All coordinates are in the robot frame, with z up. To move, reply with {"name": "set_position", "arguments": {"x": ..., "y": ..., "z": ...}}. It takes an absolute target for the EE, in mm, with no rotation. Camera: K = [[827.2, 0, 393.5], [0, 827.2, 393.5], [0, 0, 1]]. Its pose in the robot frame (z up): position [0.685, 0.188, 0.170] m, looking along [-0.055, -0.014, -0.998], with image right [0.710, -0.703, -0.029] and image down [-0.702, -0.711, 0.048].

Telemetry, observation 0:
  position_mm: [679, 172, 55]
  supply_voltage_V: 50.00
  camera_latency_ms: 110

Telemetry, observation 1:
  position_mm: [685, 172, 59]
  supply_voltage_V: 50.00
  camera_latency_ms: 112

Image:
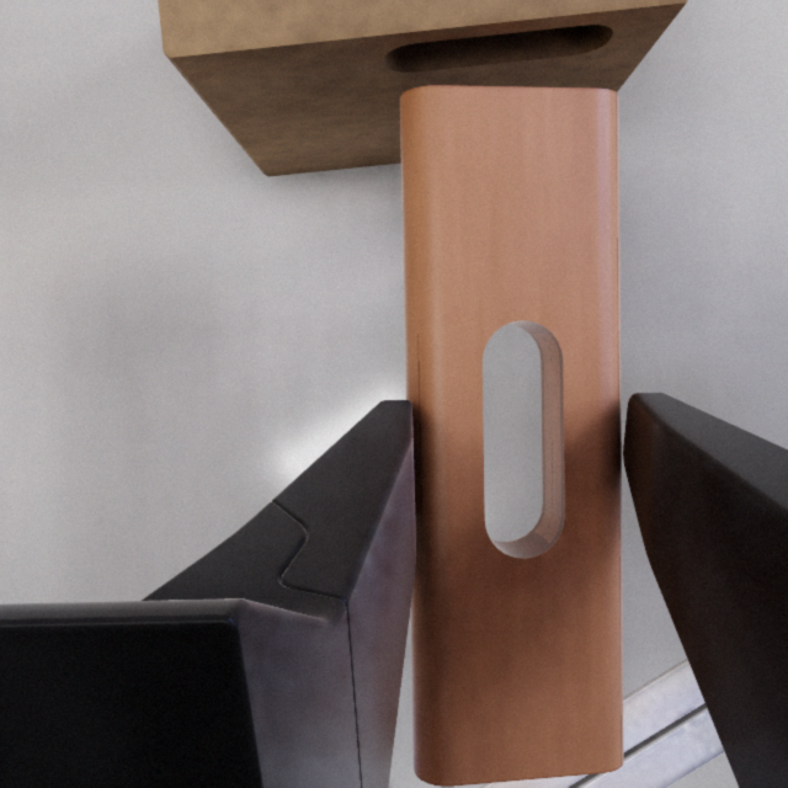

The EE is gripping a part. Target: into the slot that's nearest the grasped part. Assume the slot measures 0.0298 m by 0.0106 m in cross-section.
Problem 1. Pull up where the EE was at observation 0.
[679, 172, 55]
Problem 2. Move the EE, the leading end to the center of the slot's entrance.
{"name": "set_position", "arguments": {"x": 688, "y": 178, "z": 59}}
